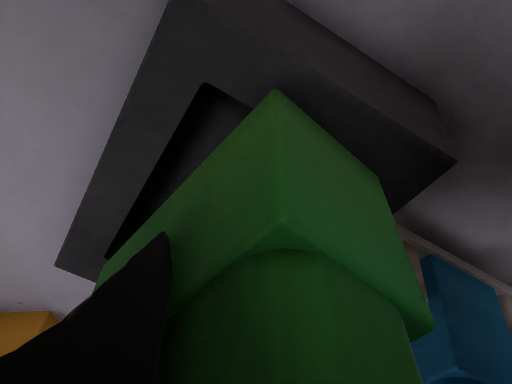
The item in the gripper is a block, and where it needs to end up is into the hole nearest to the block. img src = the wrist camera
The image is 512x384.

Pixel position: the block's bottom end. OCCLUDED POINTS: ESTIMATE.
[229, 225]

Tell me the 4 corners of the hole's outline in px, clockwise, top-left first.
[203, 80], [346, 162], [208, 301], [102, 257]

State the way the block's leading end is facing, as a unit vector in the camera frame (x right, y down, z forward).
[0.01, -0.58, 0.81]

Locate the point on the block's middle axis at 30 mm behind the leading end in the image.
[217, 340]

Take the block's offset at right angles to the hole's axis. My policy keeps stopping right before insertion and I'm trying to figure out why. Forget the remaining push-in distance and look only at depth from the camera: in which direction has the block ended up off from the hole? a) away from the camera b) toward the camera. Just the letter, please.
b

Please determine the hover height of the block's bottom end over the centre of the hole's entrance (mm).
6.3 mm

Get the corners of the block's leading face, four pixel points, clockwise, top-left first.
[275, 86], [379, 177], [198, 318], [102, 266]

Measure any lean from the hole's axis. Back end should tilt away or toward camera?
away

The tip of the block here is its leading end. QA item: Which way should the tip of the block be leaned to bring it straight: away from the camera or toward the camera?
The tip should be leaned 8° toward the camera.

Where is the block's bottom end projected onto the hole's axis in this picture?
[201, 236]

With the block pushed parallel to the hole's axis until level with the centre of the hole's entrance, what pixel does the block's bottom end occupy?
[233, 206]

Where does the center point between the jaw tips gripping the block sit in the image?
[217, 297]

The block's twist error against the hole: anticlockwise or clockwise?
The twist error is clockwise.

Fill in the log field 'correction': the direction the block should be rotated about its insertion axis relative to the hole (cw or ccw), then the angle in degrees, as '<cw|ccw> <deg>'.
ccw 11

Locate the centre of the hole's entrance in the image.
[206, 217]

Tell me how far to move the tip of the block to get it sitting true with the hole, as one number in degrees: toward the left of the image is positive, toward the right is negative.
-4°

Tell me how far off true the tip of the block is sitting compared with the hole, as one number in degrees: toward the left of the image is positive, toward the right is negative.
4°

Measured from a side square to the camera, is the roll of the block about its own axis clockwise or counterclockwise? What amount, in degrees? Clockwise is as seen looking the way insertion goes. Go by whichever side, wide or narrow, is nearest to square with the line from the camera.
clockwise, 35°
